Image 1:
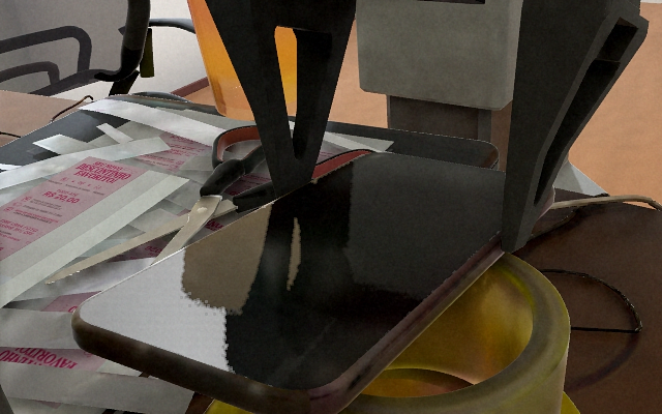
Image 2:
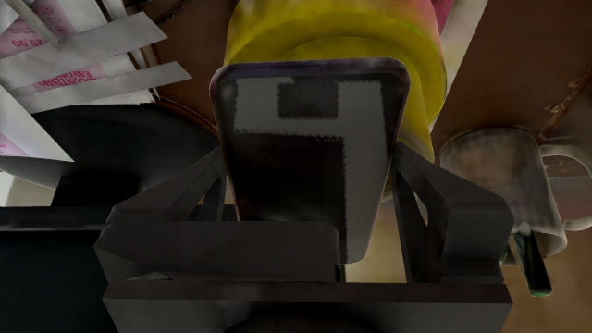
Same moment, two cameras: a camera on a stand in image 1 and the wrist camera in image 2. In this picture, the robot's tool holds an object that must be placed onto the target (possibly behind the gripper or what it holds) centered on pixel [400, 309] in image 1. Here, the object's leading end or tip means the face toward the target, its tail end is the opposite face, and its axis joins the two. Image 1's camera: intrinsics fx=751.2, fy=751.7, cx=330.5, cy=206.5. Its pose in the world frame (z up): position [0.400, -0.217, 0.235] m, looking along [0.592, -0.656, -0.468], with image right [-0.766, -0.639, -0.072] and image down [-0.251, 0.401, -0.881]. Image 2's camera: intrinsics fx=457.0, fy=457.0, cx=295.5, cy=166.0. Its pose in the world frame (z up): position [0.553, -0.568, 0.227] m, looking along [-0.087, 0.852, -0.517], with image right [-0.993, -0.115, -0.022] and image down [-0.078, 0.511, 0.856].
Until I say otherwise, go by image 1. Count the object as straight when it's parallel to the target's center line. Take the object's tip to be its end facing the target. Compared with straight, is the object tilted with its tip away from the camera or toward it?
It's tilted with its tip toward the camera.
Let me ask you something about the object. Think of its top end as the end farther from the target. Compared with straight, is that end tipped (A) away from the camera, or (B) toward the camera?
A
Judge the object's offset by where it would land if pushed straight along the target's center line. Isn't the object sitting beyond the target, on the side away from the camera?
Yes
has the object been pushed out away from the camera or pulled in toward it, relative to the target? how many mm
pushed out away from the camera, 13.5 mm
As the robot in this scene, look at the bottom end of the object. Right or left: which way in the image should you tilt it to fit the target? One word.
right
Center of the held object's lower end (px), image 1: (356, 258)
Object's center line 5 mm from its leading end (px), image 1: (356, 243)
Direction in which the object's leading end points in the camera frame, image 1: [0.00, 0.93, 0.37]
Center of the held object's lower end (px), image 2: (308, 182)
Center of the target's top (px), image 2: (341, 170)
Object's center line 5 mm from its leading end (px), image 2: (308, 190)
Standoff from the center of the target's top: 10.1 mm
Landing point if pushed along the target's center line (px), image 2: (308, 165)
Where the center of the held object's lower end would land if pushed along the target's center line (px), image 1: (358, 285)
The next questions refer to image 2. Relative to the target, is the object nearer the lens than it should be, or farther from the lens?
Nearer
